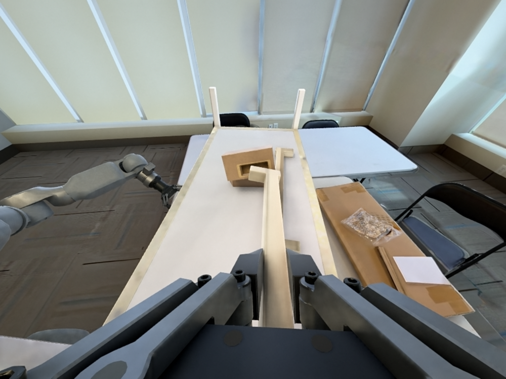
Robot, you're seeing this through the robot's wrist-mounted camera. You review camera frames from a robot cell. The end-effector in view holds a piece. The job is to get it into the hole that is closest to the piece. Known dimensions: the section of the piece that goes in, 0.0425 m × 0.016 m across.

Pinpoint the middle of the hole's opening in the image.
x=254, y=168

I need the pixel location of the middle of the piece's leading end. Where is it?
x=264, y=172

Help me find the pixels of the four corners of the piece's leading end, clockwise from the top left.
x=250, y=165, x=280, y=170, x=277, y=180, x=249, y=175

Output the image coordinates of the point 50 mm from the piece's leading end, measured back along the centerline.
x=263, y=191

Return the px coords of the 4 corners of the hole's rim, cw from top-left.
x=239, y=165, x=267, y=161, x=269, y=172, x=241, y=176

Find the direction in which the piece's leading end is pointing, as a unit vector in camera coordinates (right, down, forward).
[0.08, -0.52, 0.85]

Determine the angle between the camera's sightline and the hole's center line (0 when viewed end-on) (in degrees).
17°

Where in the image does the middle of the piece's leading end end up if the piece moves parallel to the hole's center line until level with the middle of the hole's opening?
x=265, y=169

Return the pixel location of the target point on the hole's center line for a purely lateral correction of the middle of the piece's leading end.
x=252, y=172

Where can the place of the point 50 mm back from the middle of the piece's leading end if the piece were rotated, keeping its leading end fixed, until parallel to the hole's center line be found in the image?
x=262, y=186

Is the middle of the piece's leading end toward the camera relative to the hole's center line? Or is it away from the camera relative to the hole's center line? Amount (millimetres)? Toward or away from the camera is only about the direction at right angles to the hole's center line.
Toward, 3.9 mm

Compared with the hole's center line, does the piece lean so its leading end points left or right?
Left

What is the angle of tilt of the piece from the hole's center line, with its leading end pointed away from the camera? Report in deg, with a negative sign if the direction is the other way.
-7

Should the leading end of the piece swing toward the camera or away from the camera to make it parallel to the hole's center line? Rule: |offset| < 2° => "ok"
Away

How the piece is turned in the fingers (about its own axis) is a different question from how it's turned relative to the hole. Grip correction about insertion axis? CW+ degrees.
-15°

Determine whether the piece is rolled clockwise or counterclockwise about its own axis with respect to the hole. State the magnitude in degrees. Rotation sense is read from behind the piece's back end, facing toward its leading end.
Clockwise, 20°

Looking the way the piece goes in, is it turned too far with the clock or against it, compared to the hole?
With it
